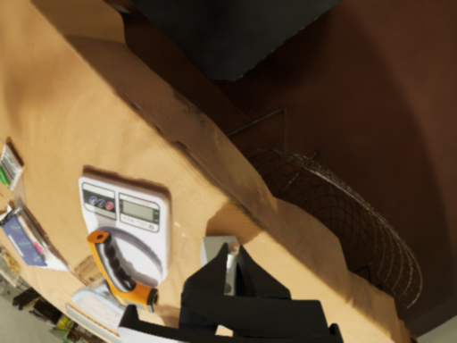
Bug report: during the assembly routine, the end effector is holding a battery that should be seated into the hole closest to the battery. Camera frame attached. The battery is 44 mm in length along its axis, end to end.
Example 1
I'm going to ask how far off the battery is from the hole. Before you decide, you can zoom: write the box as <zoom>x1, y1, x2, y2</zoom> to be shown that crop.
<zoom>180, 220, 280, 320</zoom>
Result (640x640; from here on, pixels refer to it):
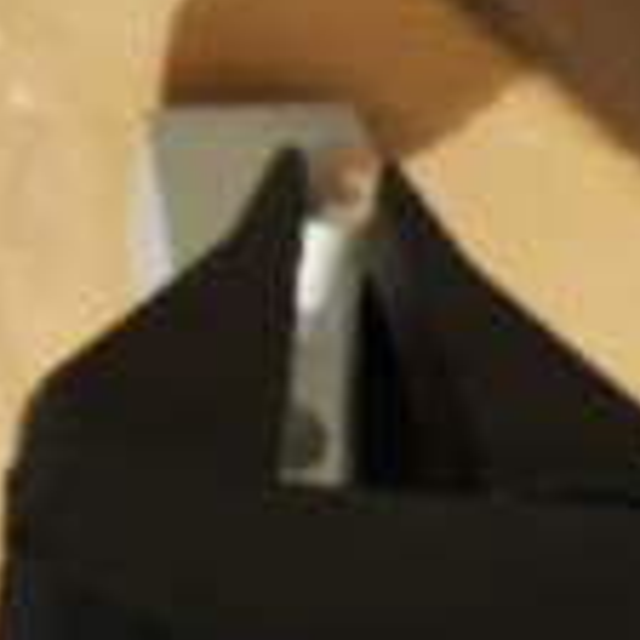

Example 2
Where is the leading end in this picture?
(301,316)

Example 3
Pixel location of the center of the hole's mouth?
(285,436)

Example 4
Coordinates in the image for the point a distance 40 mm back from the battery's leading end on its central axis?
(336,193)

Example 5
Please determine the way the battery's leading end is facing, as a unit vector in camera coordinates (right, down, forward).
[-0.11, 0.73, 0.68]

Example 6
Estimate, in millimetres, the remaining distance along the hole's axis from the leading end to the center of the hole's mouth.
34.1 mm

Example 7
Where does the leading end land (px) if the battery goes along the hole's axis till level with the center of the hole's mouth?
(264,432)

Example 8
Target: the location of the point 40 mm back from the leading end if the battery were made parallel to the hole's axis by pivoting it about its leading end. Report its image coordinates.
(355,137)

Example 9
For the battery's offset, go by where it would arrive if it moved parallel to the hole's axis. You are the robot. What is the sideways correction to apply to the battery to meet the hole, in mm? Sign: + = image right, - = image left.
+3.3 mm

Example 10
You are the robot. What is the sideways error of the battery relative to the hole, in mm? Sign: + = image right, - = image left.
-3.3 mm

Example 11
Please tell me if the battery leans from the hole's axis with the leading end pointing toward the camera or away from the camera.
Away

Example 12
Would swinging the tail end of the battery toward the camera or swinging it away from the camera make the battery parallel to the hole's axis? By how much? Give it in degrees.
Away, 13 degrees
